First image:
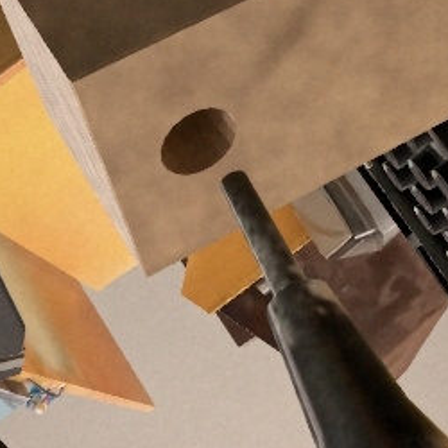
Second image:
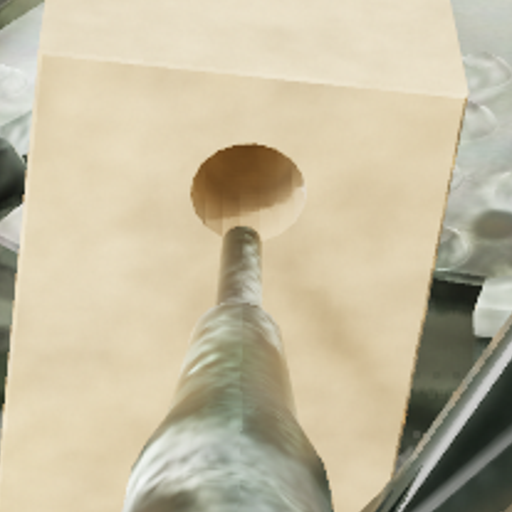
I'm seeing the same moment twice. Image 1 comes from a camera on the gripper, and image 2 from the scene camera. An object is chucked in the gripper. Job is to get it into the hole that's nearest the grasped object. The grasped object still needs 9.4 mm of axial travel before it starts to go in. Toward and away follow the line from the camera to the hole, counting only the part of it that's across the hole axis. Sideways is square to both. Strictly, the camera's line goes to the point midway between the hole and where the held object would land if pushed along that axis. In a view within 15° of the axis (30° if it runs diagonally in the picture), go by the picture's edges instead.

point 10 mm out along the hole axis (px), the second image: [249, 240]
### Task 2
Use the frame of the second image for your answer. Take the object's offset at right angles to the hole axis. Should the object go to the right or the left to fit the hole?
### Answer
It should go to the right.
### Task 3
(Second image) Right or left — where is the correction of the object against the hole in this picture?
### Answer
Right
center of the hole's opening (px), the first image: [198, 142]
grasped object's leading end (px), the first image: [233, 181]
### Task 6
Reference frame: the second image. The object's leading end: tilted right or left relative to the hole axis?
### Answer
right
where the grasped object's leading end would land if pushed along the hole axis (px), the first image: [205, 142]
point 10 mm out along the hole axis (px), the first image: [229, 183]
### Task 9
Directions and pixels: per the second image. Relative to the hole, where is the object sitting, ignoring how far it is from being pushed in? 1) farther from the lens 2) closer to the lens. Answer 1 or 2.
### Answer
1
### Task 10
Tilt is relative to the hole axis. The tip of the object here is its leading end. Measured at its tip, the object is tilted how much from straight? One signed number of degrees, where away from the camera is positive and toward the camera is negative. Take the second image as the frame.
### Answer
+7°
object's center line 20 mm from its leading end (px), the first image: [288, 283]
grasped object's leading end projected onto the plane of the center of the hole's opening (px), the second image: [240, 199]
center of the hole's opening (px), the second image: [248, 193]
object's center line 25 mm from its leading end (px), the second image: [236, 352]
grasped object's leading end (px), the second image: [241, 243]
